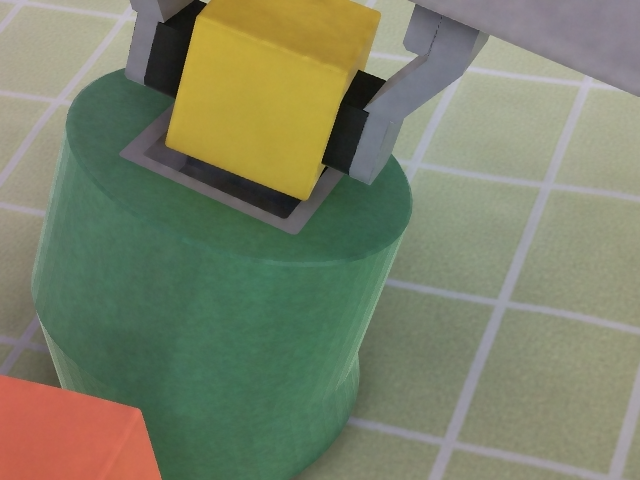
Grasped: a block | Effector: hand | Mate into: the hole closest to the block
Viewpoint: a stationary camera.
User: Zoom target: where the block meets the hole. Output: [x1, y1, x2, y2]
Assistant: [60, 0, 410, 350]
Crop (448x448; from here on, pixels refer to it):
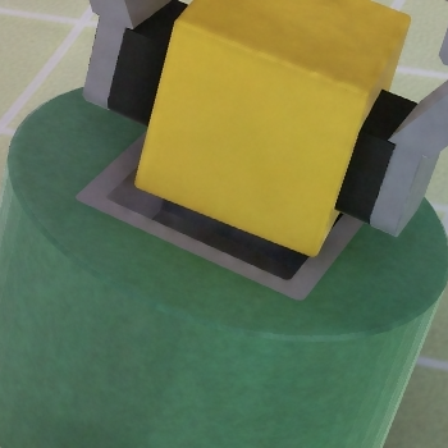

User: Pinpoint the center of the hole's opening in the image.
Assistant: (235, 196)

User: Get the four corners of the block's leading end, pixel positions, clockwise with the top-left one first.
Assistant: (194, 106), (362, 172), (315, 261), (131, 188)

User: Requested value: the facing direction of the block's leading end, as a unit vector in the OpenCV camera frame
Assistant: [-0.28, 0.79, 0.55]

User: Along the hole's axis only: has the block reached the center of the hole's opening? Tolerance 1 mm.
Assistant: Yes

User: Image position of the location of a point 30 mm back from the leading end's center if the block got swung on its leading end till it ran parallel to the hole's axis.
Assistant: (297, 33)

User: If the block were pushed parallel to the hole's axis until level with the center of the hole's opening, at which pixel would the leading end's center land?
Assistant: (251, 183)

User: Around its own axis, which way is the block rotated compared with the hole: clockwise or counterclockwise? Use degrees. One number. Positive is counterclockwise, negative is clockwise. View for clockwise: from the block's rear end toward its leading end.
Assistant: 5

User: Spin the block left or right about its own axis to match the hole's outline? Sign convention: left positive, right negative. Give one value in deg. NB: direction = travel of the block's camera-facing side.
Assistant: 5

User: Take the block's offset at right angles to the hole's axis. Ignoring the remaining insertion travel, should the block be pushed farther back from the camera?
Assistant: No.

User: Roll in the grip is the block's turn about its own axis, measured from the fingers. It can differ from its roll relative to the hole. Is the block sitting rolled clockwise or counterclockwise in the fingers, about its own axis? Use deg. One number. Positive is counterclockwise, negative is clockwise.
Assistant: 6

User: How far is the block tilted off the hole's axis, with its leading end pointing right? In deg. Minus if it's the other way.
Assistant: 0

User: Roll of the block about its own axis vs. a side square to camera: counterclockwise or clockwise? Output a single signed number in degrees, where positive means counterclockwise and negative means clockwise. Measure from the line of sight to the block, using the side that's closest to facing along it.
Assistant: -8
